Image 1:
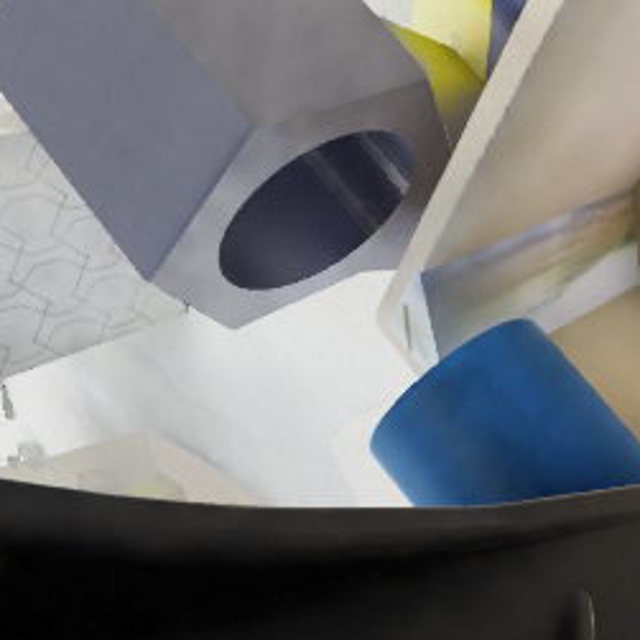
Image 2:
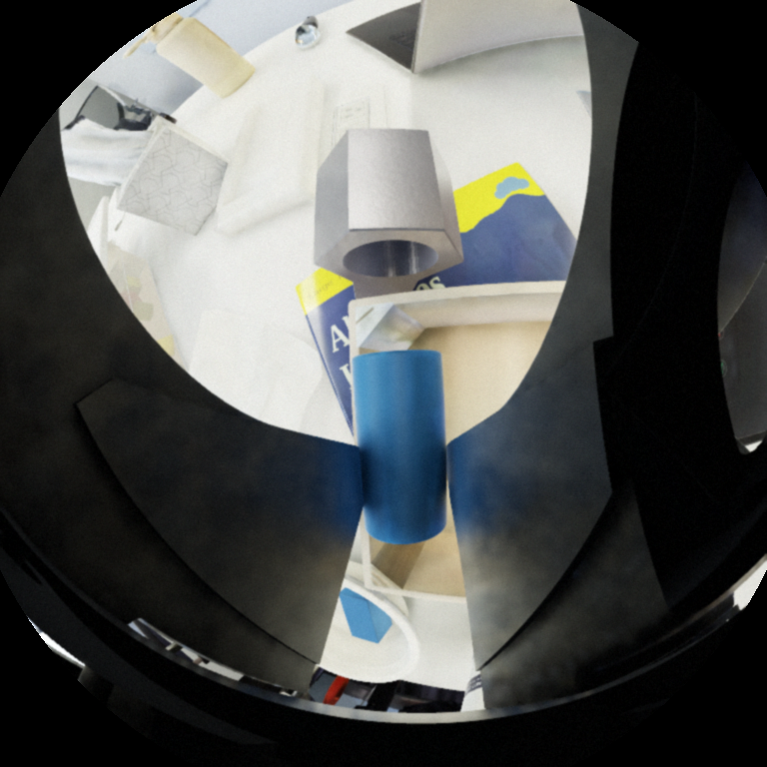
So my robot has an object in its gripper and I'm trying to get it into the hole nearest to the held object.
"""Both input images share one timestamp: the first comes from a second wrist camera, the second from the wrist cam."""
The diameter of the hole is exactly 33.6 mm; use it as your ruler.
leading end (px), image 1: (452, 383)
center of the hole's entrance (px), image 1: (322, 214)
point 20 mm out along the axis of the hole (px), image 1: (403, 313)
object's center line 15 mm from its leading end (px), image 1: (519, 464)
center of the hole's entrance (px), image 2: (390, 261)
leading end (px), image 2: (396, 354)
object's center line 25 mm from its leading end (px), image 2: (401, 430)
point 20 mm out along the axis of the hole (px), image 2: (394, 315)
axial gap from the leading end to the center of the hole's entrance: 33.3 mm
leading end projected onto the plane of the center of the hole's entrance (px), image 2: (391, 258)
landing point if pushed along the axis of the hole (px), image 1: (313, 214)

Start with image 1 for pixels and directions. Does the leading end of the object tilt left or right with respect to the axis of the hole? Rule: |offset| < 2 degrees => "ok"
ok

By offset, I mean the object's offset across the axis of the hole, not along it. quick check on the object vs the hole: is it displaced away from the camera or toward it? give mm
toward the camera, 1.7 mm

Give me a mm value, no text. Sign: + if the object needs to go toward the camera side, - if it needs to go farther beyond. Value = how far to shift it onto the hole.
-1.7

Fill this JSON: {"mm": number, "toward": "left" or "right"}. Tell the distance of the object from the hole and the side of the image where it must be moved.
{"mm": 1.0, "toward": "right"}

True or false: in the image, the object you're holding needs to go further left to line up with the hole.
False

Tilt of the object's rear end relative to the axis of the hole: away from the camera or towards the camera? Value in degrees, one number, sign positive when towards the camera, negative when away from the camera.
1
